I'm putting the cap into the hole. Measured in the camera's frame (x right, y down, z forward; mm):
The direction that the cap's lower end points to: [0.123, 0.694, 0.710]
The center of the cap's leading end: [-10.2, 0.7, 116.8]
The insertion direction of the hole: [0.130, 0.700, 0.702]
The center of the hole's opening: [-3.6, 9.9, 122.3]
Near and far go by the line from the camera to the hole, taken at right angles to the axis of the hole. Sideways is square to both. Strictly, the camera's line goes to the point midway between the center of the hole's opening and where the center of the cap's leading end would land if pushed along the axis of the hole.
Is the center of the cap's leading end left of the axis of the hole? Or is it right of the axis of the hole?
Left

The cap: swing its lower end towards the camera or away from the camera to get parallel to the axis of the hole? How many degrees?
Towards, 1°

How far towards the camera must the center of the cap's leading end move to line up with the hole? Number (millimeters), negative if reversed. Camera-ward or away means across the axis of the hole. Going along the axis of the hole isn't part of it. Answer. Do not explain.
3.7

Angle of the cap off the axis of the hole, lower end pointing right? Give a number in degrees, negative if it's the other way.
0
